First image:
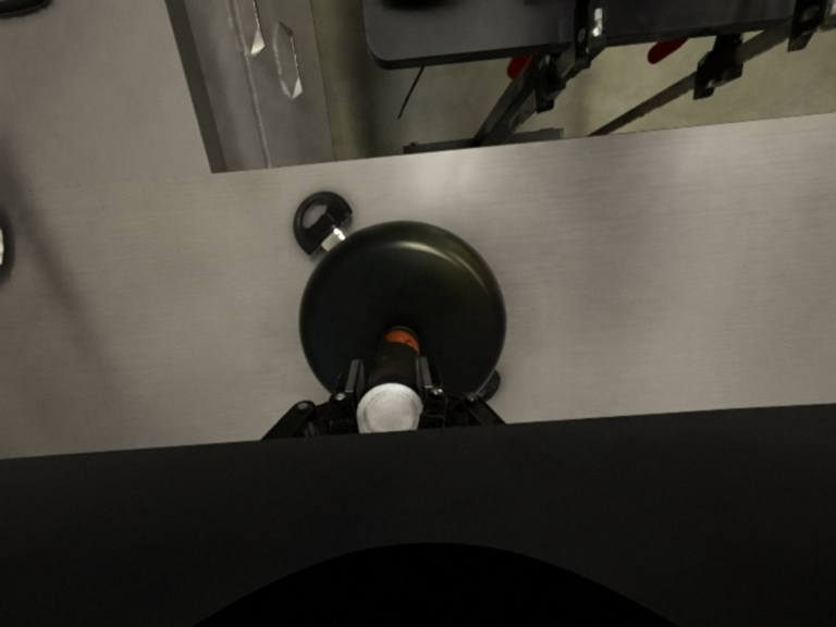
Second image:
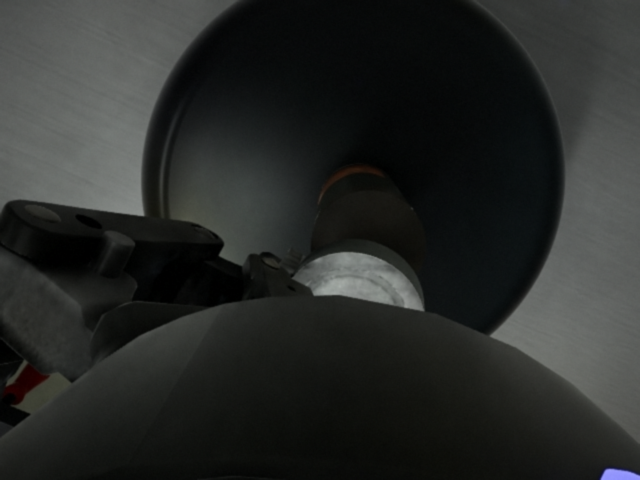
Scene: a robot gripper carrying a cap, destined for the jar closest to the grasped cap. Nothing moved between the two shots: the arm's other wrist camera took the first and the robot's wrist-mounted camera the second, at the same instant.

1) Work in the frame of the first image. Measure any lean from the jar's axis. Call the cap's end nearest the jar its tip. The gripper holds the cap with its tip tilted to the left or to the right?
The tip is tilted to the left.
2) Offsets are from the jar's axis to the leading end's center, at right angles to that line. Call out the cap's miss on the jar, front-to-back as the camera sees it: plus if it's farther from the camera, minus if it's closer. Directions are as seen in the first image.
-10 mm
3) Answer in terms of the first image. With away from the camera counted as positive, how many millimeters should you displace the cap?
10 mm
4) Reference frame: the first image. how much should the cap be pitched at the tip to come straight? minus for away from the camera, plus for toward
+6°
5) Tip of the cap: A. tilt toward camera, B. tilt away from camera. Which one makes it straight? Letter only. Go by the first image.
A
